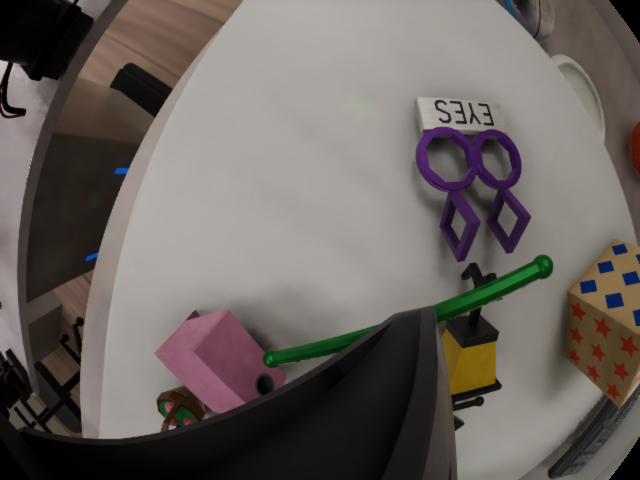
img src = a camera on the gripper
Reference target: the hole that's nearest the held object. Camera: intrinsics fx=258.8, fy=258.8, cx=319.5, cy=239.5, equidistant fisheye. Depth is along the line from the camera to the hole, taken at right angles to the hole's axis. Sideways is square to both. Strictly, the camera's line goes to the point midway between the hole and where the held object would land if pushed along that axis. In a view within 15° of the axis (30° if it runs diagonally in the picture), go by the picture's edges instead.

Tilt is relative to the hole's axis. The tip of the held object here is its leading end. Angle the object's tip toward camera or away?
away
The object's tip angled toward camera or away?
toward
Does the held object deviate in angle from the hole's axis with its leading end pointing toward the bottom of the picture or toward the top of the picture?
Down
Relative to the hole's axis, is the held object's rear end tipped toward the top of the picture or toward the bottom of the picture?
Up
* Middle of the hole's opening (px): x=265, y=385
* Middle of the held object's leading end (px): x=265, y=360
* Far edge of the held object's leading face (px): x=270, y=360
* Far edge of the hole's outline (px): x=272, y=385
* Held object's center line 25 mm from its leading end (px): x=341, y=344
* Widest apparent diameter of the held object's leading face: 16 px
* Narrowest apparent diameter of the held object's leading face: 11 px
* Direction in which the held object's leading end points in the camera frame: [-0.85, 0.39, 0.37]
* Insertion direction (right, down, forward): [-0.82, 0.35, 0.46]
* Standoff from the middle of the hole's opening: 3.0 mm
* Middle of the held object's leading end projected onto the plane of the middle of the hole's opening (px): x=258, y=361
